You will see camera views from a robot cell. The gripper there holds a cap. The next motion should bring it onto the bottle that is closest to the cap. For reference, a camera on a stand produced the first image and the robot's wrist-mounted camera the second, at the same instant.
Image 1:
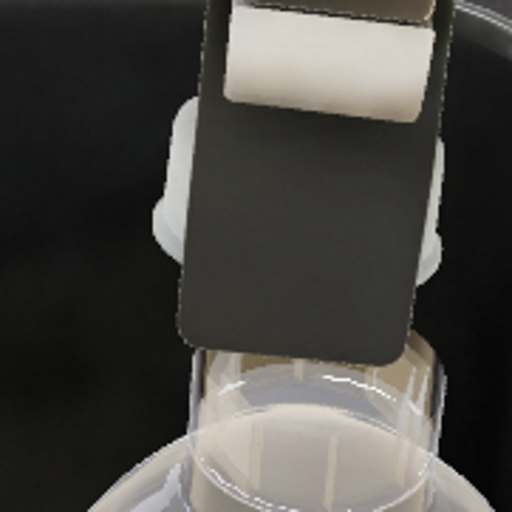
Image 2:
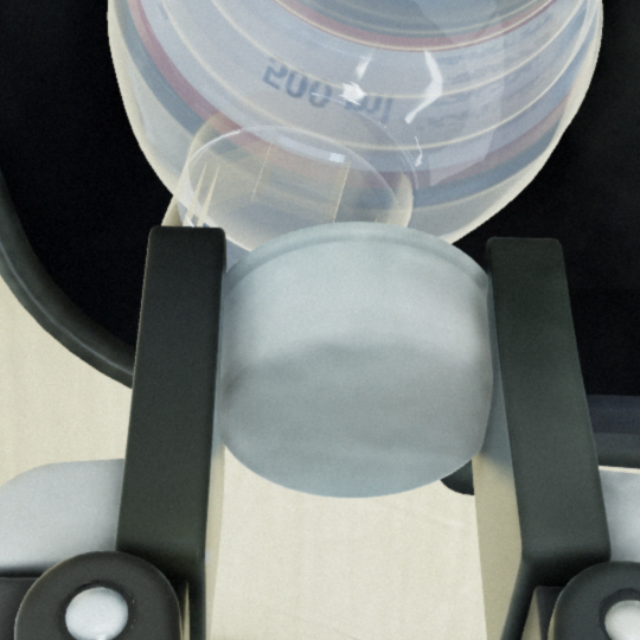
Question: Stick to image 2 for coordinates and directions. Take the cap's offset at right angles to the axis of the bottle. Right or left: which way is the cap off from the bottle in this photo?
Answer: It's off to the right.

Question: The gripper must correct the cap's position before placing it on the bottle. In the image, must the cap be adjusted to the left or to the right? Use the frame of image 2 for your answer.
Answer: To the left

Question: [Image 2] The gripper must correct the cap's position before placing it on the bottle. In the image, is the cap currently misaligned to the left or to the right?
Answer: To the right

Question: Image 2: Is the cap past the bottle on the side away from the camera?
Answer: No

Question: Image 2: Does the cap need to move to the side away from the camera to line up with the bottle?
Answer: Yes

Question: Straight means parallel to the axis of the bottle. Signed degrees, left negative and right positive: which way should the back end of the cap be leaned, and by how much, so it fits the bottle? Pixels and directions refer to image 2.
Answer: -12°

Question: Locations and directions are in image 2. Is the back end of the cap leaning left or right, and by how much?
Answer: Right, 12°
